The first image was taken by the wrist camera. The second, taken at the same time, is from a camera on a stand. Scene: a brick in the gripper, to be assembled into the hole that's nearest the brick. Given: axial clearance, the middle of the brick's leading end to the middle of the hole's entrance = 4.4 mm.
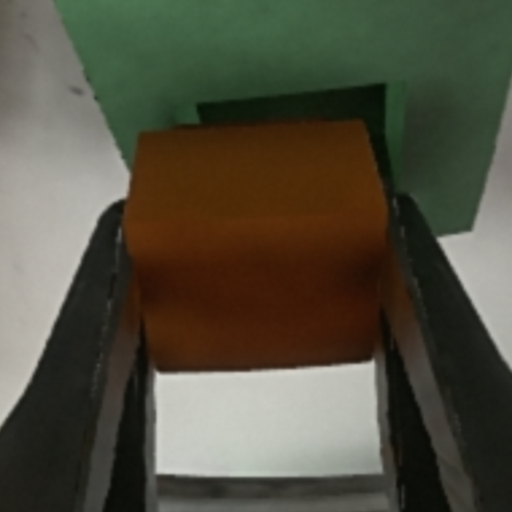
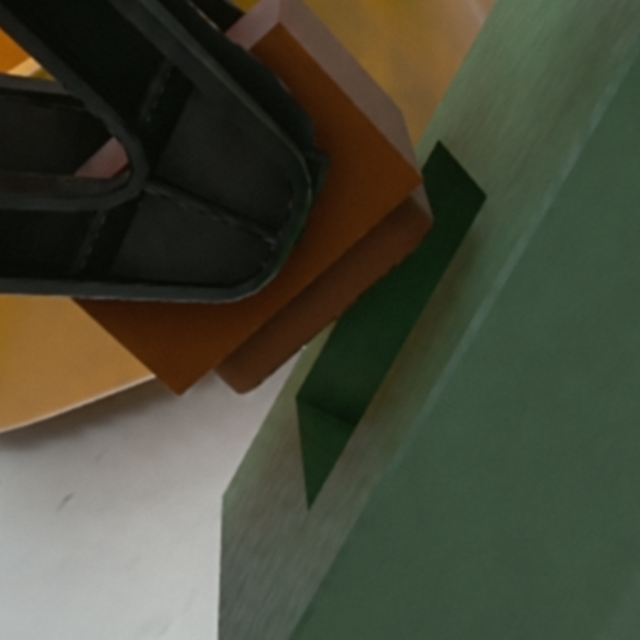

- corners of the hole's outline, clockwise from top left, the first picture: (171, 105), (406, 79), (397, 198), (209, 218)
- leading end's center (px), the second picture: (333, 277)
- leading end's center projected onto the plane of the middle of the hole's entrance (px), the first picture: (253, 165)
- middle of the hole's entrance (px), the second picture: (378, 309)
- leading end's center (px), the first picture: (254, 188)
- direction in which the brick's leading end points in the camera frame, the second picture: [0.63, 0.66, 0.40]
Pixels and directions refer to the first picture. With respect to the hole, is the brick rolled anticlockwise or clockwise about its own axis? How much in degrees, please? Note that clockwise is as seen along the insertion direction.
5 deg clockwise
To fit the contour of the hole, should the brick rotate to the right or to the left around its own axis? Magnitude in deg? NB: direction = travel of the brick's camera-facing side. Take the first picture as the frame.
5 deg left
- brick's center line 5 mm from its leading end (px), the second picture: (300, 243)
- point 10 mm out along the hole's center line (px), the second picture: (290, 264)
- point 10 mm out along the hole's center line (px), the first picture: (302, 212)
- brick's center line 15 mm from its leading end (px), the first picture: (257, 255)
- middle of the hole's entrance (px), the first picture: (297, 158)
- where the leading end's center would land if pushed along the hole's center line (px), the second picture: (370, 296)
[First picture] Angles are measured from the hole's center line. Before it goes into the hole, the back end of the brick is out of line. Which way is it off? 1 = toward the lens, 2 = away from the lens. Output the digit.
1
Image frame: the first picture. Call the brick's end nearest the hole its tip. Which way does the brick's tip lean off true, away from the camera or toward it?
Away
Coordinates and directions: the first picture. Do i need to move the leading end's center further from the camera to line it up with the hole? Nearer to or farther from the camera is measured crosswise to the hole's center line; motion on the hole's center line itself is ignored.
no
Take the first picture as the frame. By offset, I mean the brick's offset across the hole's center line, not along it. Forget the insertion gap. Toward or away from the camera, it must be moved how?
Toward the camera
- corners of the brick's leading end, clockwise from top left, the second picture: (246, 316), (418, 164), (438, 230), (237, 406)
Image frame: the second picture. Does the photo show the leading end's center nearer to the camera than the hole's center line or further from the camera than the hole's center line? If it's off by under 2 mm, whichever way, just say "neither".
further
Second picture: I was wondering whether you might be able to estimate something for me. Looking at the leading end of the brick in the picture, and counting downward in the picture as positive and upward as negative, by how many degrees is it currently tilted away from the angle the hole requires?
+18°
